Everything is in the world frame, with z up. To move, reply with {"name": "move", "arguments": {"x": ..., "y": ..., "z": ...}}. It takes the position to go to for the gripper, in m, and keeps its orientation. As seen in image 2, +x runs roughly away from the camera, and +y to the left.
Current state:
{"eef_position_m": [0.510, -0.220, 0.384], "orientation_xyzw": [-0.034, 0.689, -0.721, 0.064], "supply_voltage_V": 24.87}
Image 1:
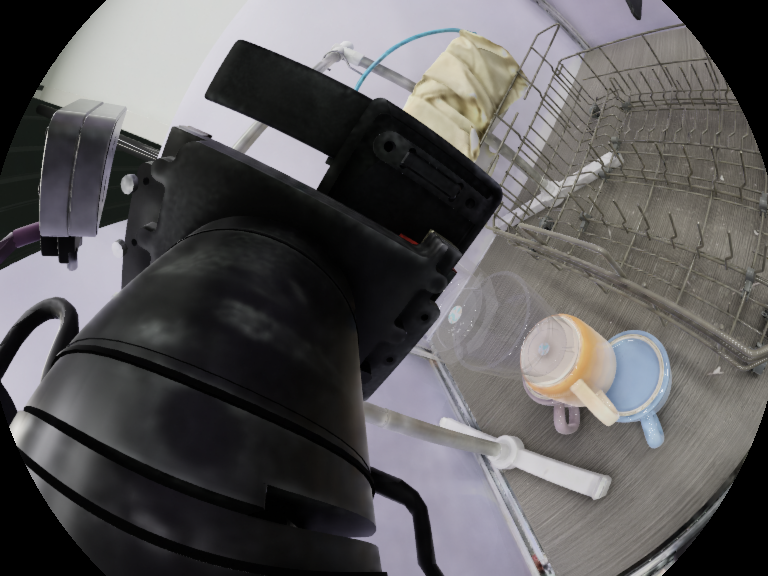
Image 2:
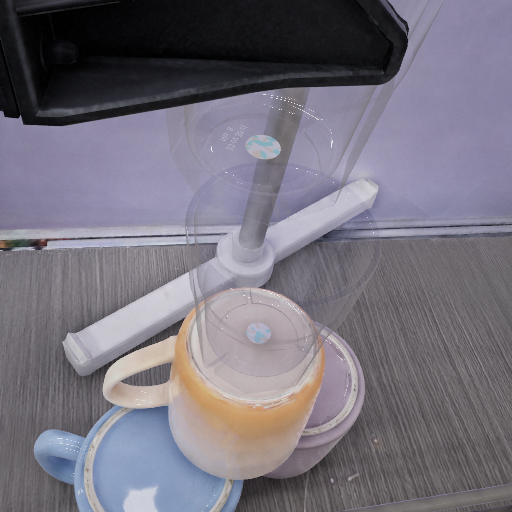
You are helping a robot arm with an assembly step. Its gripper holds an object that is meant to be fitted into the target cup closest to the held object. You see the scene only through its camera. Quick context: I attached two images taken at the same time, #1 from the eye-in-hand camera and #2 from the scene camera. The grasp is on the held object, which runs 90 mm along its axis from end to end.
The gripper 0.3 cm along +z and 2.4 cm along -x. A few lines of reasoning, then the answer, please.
Now at [0.510, -0.220, 0.384]
Move by [-0.024, 0.000, 0.003]
x: 0.510 - 0.024 = 0.486
y: -0.220 + 0.000 = -0.220
z: 0.384 + 0.003 = 0.387
Answer: {"name": "move", "arguments": {"x": 0.486, "y": -0.220, "z": 0.387}}
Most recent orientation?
[-0.034, 0.689, -0.721, 0.064]
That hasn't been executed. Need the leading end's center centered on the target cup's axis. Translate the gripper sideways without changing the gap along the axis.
{"name": "move", "arguments": {"x": 0.509, "y": -0.235, "z": 0.384}}
